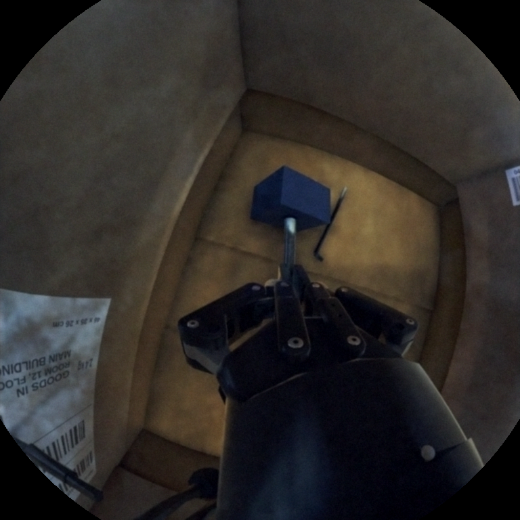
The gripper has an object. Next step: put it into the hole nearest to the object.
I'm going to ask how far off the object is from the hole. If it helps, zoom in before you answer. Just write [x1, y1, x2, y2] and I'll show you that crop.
[250, 190, 350, 290]
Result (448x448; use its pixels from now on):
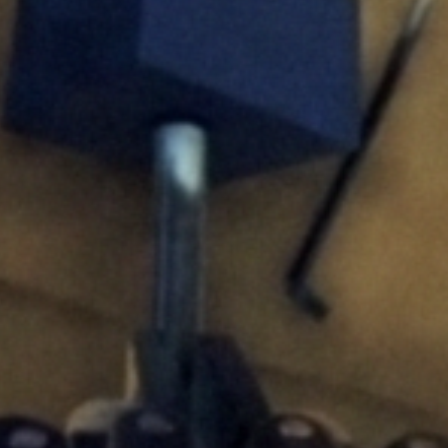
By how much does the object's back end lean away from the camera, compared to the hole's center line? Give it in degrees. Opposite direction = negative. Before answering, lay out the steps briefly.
If it were straight, the object would be seen about 70° from end-on
It's seen about 70° from end-on
Its back end leans 70 - 70 = 0°
=> 0
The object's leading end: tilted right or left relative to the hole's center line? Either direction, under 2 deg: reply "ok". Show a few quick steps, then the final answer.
Leading end at [180, 132]
30 mm back along its center line: [177, 278]
If it were straight, that would be at [167, 277]
The difference has a component of 9.4 px right
At about 5.13 px/mm, that's 9.4 / 5.13 = 1.8 mm
Its back end leans asin(1.8 / 30) = 3° that way, so its leading end points left
=> Left
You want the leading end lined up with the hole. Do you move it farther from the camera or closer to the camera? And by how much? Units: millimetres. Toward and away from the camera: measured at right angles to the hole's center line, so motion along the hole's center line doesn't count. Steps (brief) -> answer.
Leading end at [180, 132], hole at [181, 124]
Gap along the axis ≈ 2.4 mm
Pushed straight in, it lands at [180, 121]
Its miss has a component of 3.1 px closer to the camera
Scale that way ≈ 1.75 px/mm
Offset = 3.1 / 1.75 = 1.8 mm
=> Farther, 1.8 mm
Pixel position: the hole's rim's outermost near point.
[182, 111]
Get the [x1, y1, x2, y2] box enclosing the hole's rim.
[147, 111, 214, 136]
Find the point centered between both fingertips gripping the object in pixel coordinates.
[175, 379]
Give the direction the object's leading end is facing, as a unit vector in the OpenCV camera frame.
[0.05, -0.99, 0.16]
